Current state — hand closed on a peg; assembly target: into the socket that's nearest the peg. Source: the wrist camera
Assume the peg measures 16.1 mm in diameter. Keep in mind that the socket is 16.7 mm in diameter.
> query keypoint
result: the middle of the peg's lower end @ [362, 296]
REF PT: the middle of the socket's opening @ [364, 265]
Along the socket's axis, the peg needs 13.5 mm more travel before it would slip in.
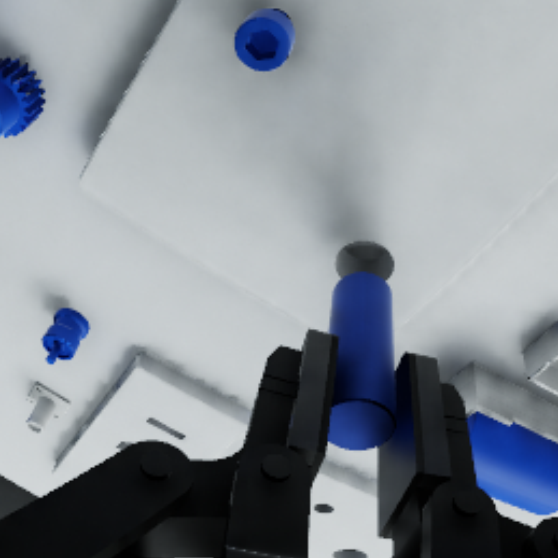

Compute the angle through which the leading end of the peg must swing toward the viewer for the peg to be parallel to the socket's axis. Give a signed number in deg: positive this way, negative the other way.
6

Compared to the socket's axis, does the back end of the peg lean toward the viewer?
Yes

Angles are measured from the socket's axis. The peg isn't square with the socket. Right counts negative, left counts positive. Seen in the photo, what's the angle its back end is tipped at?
-2°

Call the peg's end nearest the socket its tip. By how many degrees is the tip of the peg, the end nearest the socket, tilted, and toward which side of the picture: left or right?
2° to the left

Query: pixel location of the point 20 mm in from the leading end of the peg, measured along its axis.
[360, 342]

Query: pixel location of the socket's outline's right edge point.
[393, 267]

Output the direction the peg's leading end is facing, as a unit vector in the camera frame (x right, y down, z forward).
[0.07, -0.32, 0.95]

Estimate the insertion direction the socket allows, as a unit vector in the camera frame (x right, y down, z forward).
[0.10, -0.42, 0.90]

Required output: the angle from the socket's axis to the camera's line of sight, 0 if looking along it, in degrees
38 degrees

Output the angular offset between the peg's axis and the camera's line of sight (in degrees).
34 degrees

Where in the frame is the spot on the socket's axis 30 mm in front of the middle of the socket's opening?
[358, 338]

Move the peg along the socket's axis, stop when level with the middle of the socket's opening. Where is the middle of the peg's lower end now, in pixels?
[364, 265]

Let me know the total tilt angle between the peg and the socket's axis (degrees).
7 degrees
